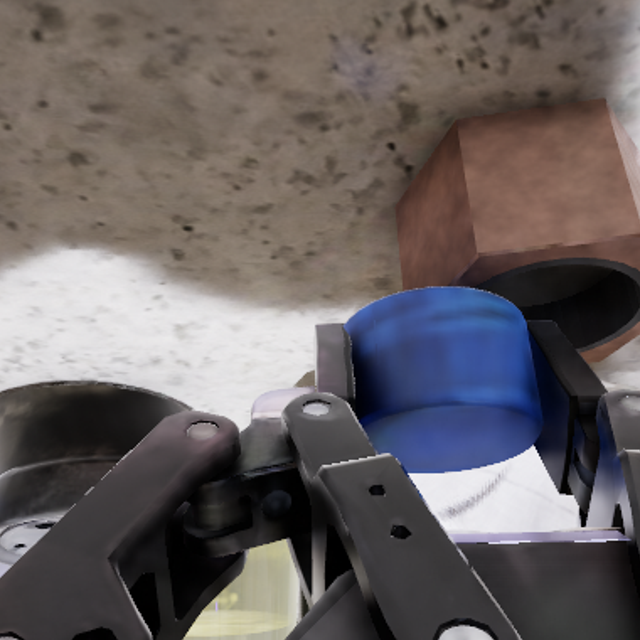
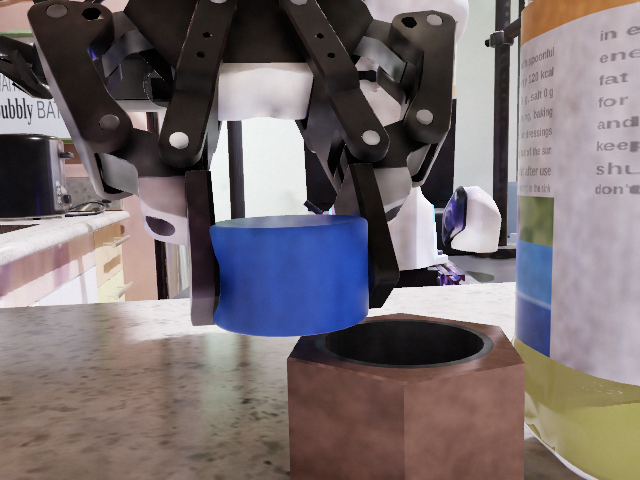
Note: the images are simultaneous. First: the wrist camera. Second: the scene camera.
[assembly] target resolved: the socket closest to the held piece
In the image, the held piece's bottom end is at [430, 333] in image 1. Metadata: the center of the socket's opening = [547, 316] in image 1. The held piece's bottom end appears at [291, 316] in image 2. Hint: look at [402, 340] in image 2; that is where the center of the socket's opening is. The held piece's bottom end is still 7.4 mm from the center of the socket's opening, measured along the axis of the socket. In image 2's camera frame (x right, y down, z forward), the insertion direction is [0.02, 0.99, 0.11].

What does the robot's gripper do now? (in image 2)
Shift the held piece 30 mm to the right and 2 mm further from the camera. Then guide it straight in.
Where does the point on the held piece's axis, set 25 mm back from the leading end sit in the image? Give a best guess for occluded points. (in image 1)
[441, 437]
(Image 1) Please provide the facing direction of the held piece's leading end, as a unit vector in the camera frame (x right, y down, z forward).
[-0.02, -0.88, 0.47]
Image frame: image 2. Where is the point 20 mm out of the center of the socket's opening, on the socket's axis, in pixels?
[401, 267]
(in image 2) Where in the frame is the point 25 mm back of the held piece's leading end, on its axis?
[287, 224]
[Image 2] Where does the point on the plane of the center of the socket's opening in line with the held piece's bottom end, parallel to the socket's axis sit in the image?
[291, 343]
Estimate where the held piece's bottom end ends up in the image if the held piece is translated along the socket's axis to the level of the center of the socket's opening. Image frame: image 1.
[427, 305]
